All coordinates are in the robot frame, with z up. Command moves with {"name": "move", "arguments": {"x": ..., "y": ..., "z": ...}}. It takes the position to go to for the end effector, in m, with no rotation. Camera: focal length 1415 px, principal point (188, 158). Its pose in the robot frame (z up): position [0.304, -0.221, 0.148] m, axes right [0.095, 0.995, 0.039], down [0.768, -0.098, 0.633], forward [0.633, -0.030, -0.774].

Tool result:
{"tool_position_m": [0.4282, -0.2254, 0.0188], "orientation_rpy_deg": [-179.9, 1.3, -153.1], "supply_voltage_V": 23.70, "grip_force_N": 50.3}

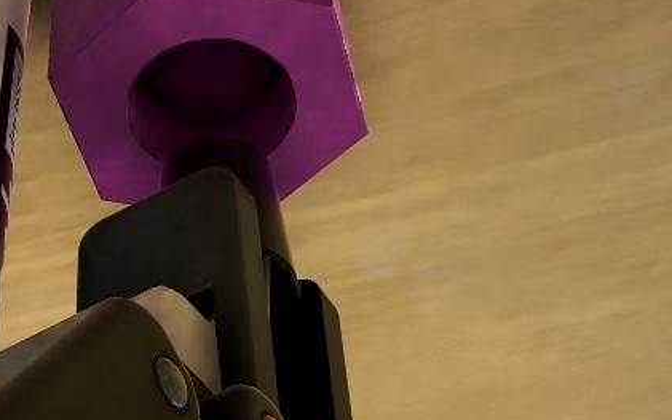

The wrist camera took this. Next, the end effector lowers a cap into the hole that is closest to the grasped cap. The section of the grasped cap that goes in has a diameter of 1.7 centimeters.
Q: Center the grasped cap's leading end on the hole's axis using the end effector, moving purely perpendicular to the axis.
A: {"name": "move", "arguments": {"x": 0.4204, "y": -0.2252, "z": 0.0188}}
